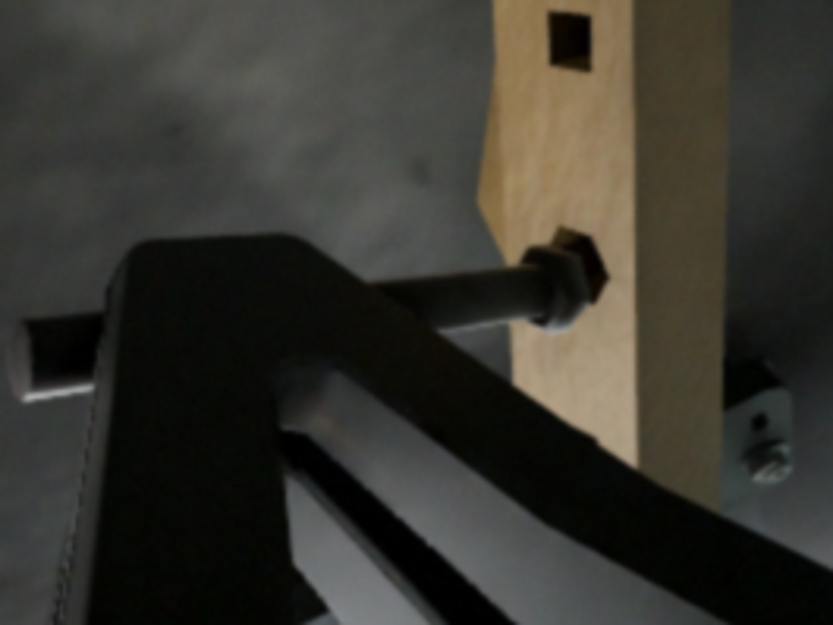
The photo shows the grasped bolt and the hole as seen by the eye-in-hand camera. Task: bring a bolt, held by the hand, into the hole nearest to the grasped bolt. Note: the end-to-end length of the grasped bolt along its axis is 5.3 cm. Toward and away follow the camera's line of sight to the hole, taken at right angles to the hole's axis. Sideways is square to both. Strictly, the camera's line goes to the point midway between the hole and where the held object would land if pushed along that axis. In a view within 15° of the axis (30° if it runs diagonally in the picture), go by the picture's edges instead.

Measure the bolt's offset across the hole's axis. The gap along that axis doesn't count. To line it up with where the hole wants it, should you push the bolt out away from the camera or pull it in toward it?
Push out
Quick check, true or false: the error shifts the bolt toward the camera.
True
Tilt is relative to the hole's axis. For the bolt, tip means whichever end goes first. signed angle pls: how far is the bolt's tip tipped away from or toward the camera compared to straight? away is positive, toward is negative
+6.7°
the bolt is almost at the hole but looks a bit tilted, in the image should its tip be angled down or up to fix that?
its tip should be angled up.
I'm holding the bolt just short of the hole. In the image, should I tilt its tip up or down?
Up
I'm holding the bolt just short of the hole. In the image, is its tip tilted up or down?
Down
